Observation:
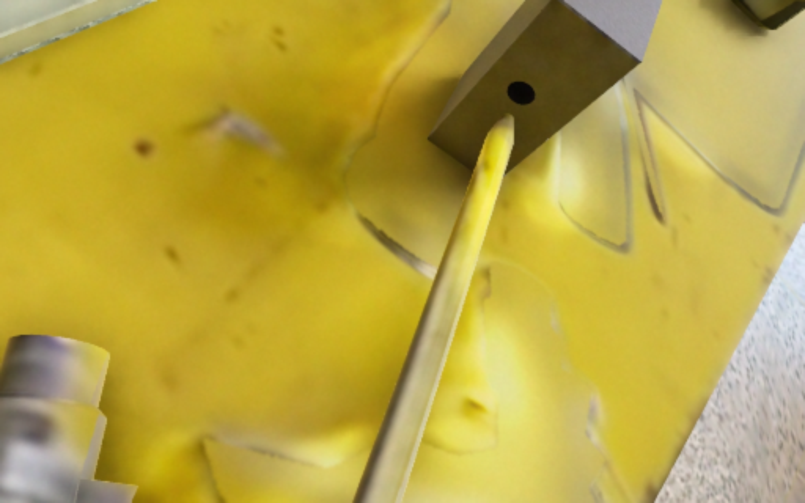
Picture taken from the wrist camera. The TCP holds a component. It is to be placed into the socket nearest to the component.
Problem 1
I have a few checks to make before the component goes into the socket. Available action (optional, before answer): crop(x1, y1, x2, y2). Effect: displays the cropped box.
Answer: crop(440, 50, 600, 210)
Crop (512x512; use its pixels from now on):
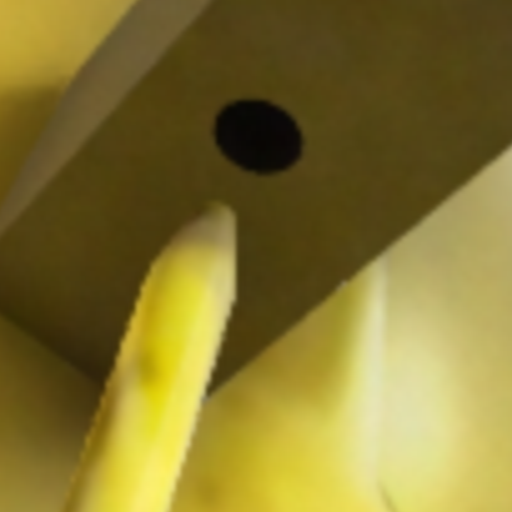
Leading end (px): (213, 219)
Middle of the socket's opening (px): (257, 137)
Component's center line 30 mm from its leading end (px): (146, 414)
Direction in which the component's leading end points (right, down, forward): [0.30, -0.69, 0.66]
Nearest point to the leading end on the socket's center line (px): (216, 224)
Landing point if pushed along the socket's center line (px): (255, 131)
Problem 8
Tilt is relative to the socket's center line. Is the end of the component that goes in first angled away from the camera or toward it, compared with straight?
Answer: away
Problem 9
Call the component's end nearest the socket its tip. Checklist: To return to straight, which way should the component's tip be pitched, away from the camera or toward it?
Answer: The tip should be pitched 11° toward the camera.
